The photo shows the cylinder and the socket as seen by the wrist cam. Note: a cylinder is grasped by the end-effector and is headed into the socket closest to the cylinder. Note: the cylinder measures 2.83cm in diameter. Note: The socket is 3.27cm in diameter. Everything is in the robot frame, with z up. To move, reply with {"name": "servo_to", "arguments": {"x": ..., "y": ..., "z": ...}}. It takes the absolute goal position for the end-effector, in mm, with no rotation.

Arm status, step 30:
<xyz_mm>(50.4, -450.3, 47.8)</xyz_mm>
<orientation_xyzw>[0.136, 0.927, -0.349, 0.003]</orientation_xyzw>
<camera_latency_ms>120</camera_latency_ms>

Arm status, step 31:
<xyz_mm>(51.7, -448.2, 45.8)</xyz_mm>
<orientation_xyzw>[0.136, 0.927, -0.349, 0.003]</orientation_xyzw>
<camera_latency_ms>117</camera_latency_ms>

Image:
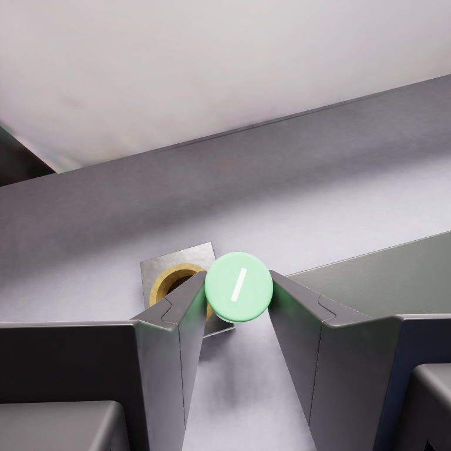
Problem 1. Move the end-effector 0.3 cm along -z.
{"name": "servo_to", "arguments": {"x": 51.7, "y": -448.2, "z": 42.8}}

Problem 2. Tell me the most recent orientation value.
[0.136, 0.927, -0.349, 0.003]

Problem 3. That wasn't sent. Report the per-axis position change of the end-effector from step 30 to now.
(1.3, 2.1, -2.0)

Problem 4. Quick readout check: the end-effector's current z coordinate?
45.8
